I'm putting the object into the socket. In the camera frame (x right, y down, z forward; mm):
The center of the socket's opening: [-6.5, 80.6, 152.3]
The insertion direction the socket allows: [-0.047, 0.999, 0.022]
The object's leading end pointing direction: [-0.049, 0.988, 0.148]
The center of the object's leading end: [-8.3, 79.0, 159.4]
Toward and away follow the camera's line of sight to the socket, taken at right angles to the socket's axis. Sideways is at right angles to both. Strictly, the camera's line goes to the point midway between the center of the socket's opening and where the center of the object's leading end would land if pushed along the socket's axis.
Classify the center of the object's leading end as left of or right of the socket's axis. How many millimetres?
1.7 mm left
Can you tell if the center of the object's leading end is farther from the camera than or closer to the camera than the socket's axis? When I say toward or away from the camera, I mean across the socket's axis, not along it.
Farther
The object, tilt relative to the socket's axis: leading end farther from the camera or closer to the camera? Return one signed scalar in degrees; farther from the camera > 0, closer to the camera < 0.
7.3
